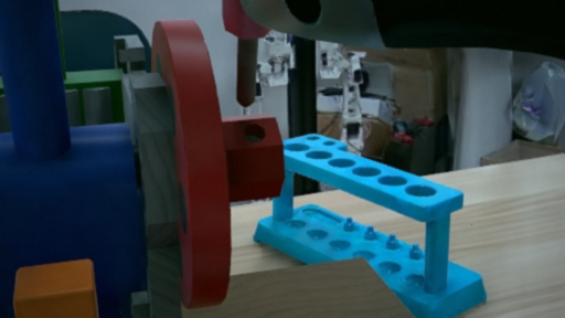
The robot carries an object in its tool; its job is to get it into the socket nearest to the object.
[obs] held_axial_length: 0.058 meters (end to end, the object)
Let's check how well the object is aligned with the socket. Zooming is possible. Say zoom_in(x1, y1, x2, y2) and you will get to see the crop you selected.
zoom_in(180, 10, 370, 200)
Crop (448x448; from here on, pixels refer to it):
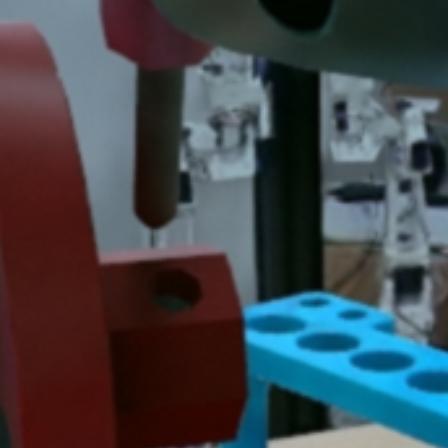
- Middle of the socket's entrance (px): (175, 290)
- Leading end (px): (155, 219)
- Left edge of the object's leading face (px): (135, 216)
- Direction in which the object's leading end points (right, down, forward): [-0.06, 0.57, 0.82]
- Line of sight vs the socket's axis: 38 degrees
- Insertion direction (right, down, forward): [-0.14, 0.57, 0.81]
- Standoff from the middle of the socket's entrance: 1 mm
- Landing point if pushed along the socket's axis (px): (153, 226)
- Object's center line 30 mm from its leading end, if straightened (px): (186, 29)
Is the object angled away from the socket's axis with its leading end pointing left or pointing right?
Right
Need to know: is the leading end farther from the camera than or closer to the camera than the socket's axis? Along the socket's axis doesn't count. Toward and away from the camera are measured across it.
Farther
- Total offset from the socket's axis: 9 mm
